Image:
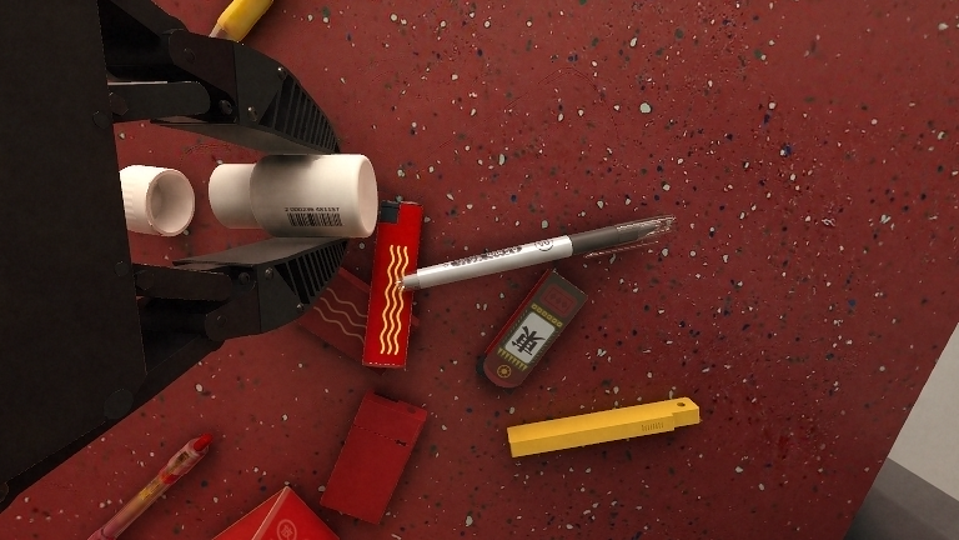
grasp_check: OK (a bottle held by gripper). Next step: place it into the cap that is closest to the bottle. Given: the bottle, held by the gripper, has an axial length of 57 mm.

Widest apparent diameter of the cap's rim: 59 px
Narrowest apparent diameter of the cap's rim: 44 px
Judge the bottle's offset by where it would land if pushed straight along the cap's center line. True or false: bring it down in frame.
True
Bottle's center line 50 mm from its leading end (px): (351, 196)
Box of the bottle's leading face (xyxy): [208, 164, 248, 228]
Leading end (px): (229, 196)
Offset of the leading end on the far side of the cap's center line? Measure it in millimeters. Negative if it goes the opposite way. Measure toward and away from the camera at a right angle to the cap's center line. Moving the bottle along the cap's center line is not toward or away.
-16
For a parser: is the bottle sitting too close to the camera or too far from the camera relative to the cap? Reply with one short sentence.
It is too close to the camera.
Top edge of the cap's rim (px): (173, 173)
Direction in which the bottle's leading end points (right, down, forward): [-1.00, 0.00, -0.01]
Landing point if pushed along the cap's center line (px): (143, 185)
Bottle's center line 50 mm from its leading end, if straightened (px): (351, 212)
